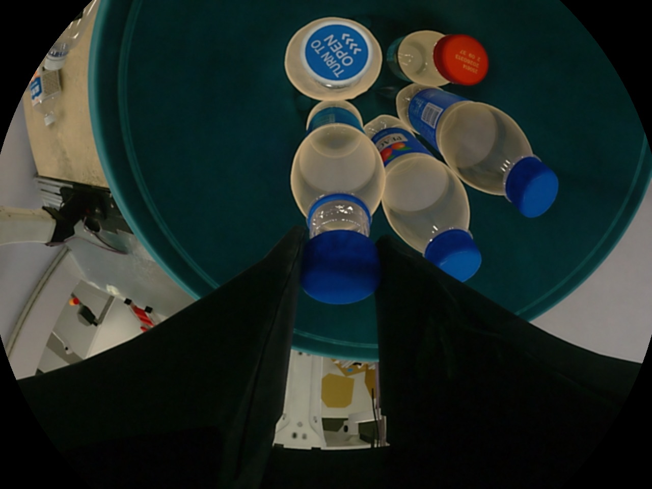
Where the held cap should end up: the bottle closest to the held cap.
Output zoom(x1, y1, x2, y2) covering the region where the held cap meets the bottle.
zoom(280, 180, 420, 320)
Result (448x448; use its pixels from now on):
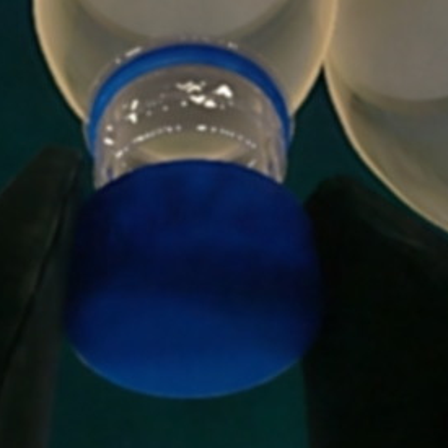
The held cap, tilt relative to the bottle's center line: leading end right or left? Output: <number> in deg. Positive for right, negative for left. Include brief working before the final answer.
Leading end at (190,251)
10 mm back along its center line: (193,315)
If it were straight, that would be at (191,315)
The difference has a component of 1.6 px right
At about 8.76 px/mm, that's 1.6 / 8.76 = 0.2 mm
Its tail end leans asin(0.2 / 10) = 1° that way, so its leading end points left
=> -1
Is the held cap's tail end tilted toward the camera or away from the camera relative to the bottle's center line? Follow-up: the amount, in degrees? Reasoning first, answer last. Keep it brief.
If it were straight, the held cap would be seen about 47° from end-on
It's seen about 48° from end-on
Its tail end leans 48 - 47 = 1° away from the camera, so its leading end points toward the camera
=> away, 1°
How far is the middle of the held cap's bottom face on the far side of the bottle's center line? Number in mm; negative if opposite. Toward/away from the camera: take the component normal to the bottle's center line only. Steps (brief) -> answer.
Leading end at (190,251), bottle at (191,195)
Gap along the axis ≈ 12.4 mm
Pushed straight on, it lands at (188,184)
Its miss has a component of 11.4 px toward the camera
Scale that way ≈ 5.46 px/mm
Offset = 11.4 / 5.46 = 2.1 mm
=> -2.1
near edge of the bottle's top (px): (189,122)
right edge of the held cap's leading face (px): (312,245)
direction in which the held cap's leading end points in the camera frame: [0.00, -0.70, 0.72]
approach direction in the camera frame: [0.02, -0.68, 0.73]
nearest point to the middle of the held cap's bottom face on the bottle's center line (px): (193,262)
